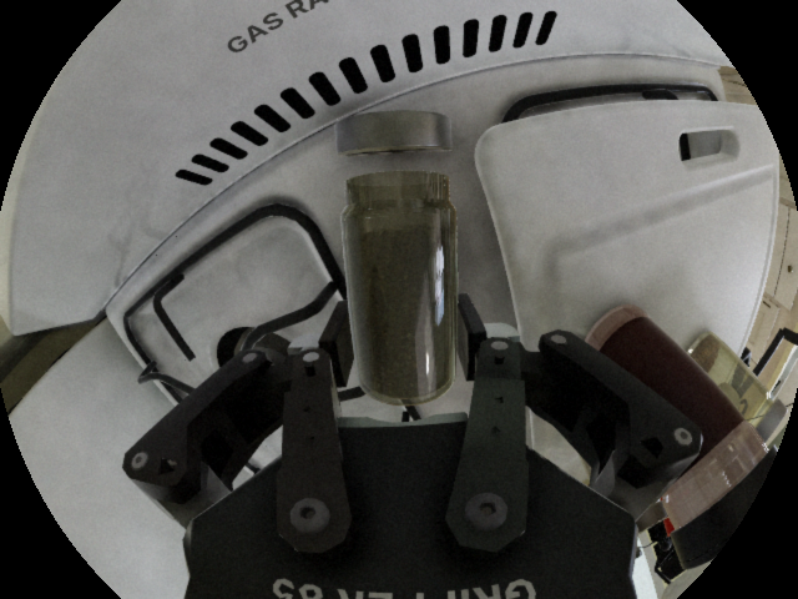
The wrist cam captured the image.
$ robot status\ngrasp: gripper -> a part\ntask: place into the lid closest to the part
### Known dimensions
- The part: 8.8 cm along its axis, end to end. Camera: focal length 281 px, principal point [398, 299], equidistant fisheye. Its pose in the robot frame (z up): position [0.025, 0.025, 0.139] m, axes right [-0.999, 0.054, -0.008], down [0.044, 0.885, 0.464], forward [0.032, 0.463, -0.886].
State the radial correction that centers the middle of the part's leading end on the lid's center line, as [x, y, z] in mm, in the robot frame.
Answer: [0.5, 0.0, -3.5]
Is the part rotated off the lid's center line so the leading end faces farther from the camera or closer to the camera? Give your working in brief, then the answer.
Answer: If it were straight, the part would be seen about 93° from end-on
It's seen about 81° from end-on
Its rear end leans 93 - 81 = 12° closer to the camera, so its leading end points farther from the camera
=> farther
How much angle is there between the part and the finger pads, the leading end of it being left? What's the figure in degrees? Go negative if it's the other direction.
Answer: -1
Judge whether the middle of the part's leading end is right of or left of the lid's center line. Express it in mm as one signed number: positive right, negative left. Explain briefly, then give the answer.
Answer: Leading end at [396, 179], lid at [393, 151]
Gap along the axis ≈ 11.1 mm
Pushed straight in, it lands at [394, 151]
Its miss has a component of 1.0 px right
Scale that way ≈ 2.58 px/mm
Offset = 1.0 / 2.58 = 0.4 mm
=> 0.4
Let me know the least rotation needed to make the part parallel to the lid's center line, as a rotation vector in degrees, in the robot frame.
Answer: [-12, 0, 0]
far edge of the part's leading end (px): [396, 185]
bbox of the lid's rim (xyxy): [342, 148, 446, 156]
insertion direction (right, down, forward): [-0.05, -0.88, -0.47]
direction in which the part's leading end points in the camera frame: [-0.05, -0.96, -0.27]
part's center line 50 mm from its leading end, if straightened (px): [402, 293]
